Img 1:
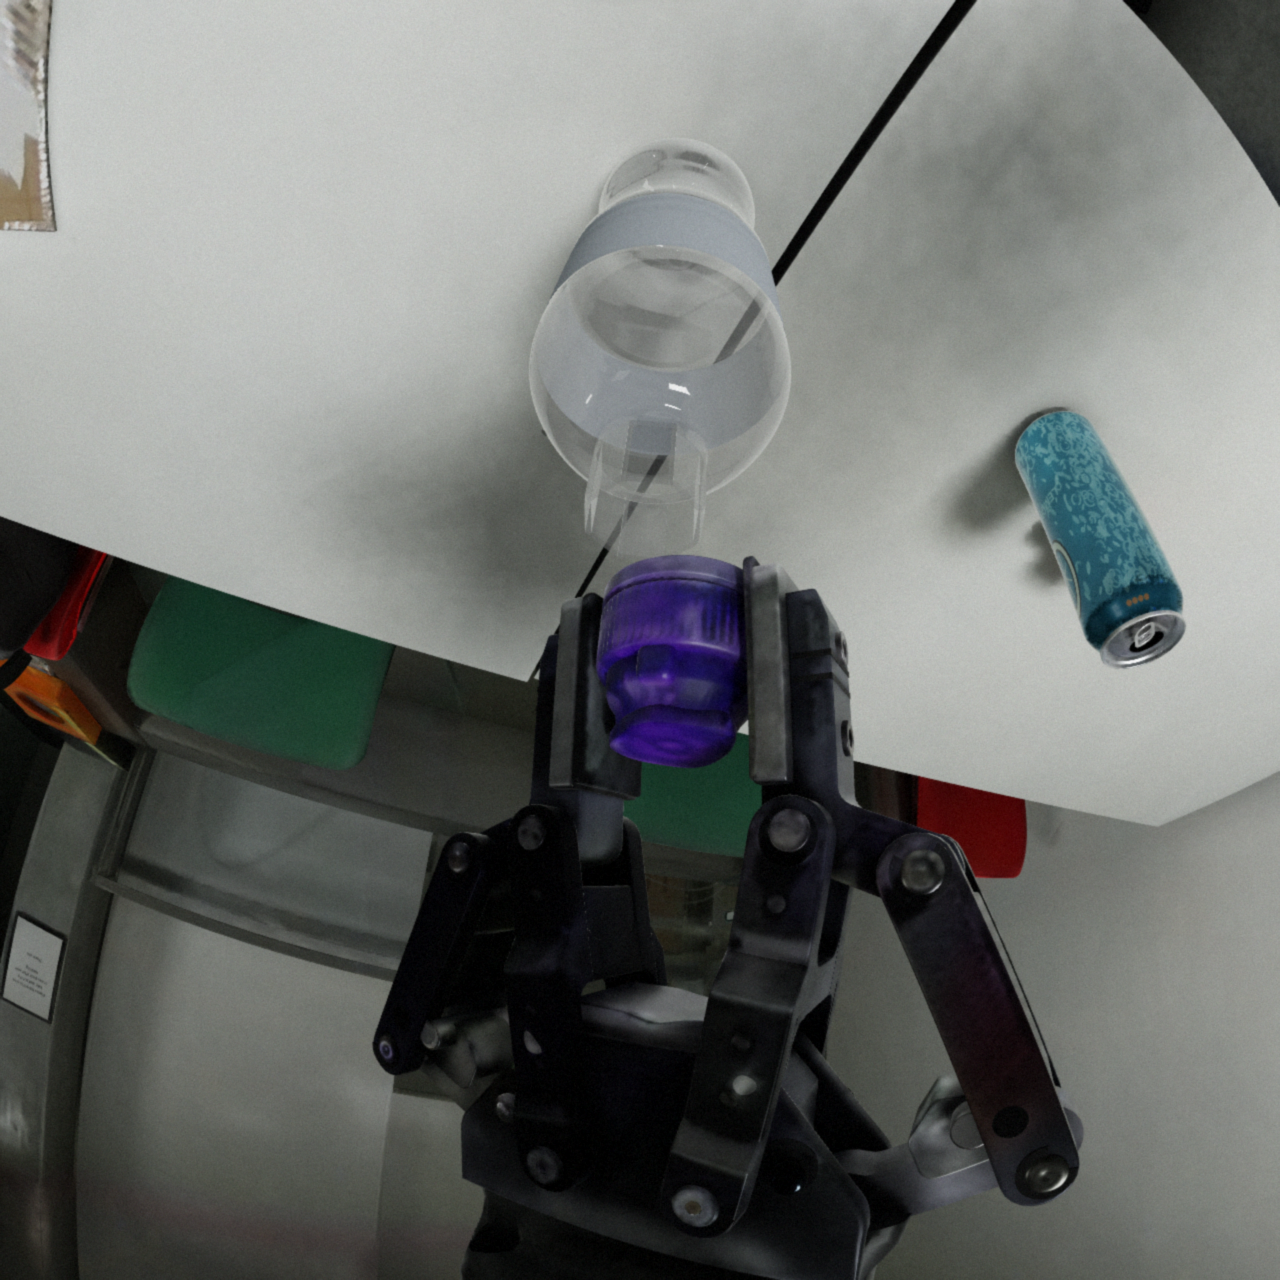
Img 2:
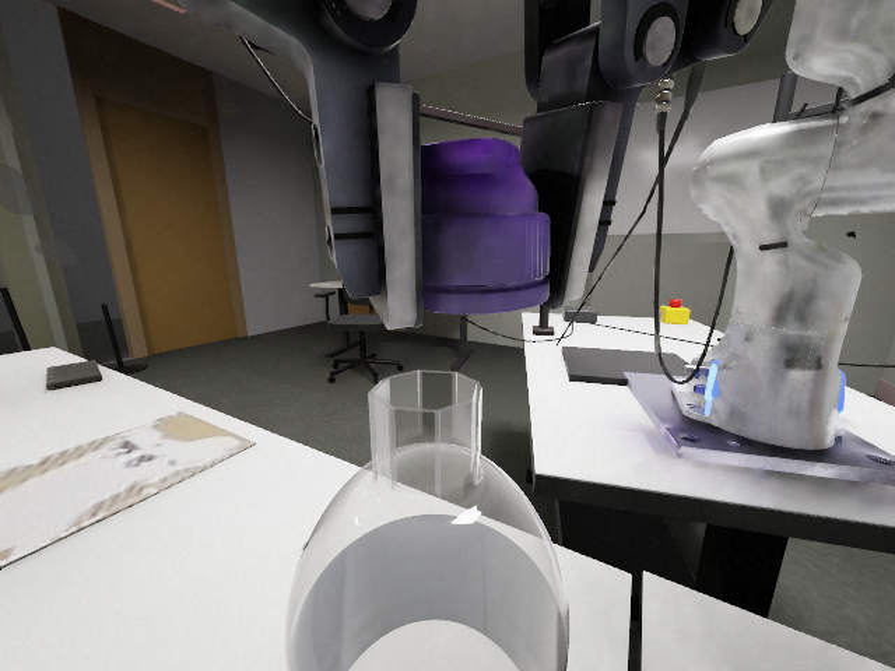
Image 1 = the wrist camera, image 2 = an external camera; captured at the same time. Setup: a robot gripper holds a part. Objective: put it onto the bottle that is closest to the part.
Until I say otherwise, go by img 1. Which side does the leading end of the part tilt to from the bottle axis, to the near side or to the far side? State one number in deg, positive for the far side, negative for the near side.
-5
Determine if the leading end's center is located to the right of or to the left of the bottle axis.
Right
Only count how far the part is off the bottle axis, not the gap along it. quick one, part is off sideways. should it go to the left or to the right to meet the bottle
to the left
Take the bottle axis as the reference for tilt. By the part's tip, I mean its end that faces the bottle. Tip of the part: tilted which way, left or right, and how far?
2° to the right
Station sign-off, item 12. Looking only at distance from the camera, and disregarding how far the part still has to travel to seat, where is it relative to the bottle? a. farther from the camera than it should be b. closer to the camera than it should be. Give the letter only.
b
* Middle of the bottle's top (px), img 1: (642, 521)
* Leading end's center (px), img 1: (688, 604)
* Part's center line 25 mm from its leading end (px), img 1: (678, 728)
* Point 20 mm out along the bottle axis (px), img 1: (634, 596)
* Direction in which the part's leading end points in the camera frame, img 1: [0.11, -0.88, 0.46]
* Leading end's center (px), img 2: (472, 296)
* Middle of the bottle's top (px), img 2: (426, 387)
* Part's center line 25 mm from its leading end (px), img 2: (470, 171)
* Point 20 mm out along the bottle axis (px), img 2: (425, 303)
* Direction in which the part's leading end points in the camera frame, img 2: [0.04, 0.95, 0.32]
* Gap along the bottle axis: 22 mm
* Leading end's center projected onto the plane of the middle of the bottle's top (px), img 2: (470, 388)
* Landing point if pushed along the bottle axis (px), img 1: (691, 522)
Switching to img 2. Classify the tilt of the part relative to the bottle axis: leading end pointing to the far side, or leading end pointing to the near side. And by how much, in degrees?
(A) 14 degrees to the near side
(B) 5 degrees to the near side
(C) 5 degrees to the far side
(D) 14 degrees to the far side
C
